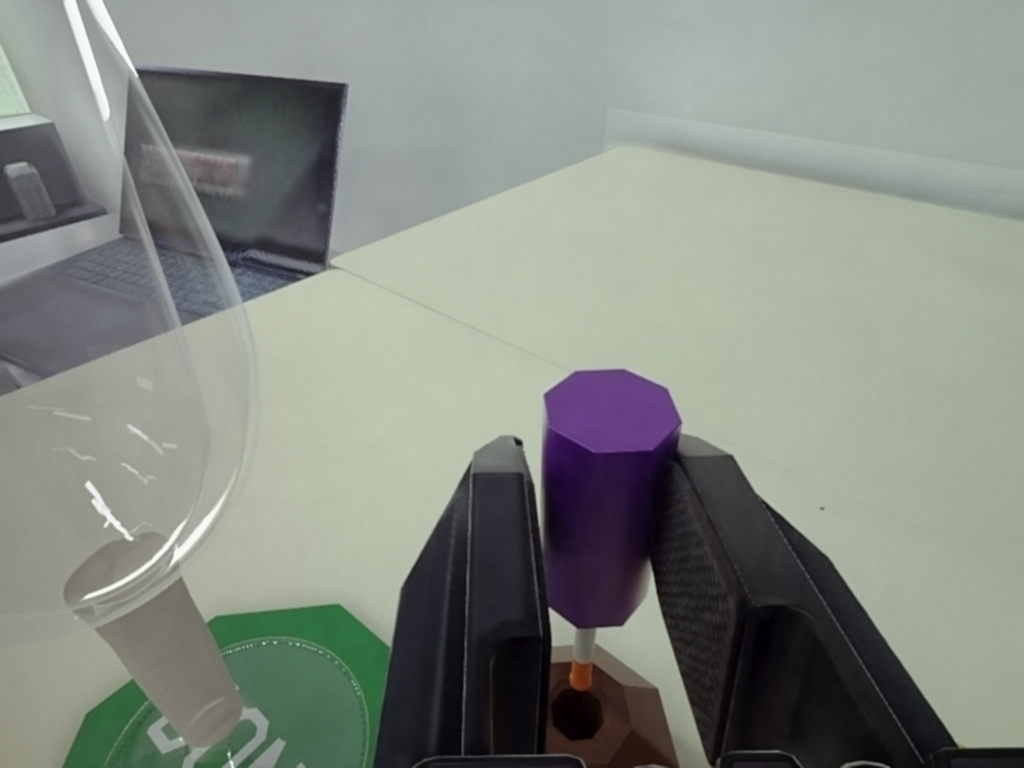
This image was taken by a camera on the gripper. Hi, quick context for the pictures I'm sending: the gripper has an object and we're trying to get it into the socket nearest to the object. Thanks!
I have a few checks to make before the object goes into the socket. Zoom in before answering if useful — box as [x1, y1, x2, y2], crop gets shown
[450, 548, 670, 768]
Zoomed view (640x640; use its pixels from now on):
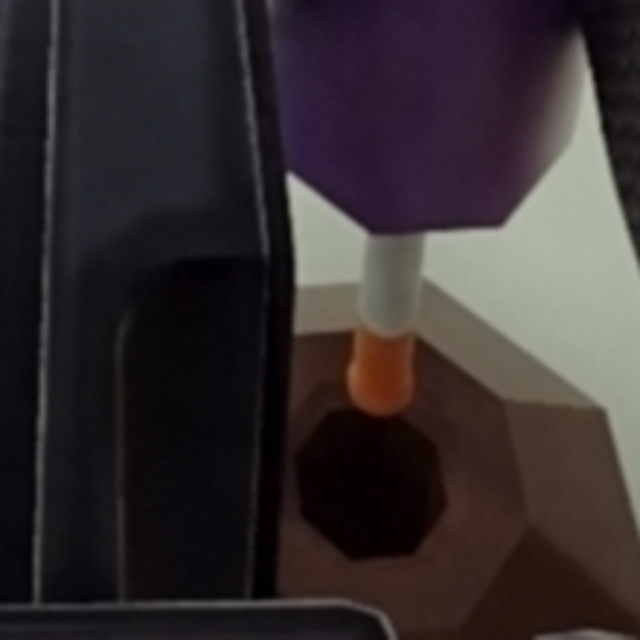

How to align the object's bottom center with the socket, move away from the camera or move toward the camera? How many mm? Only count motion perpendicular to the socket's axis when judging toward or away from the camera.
toward, 2 mm

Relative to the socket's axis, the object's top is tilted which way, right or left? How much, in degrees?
0.0°

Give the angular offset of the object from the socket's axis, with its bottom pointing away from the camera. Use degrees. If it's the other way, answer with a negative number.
+0.9
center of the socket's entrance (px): (371,470)
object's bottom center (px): (378,396)
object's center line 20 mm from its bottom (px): (394,245)
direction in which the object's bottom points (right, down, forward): [0.01, 0.80, 0.60]
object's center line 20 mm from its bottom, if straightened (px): (395,241)
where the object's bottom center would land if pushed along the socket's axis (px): (372,444)
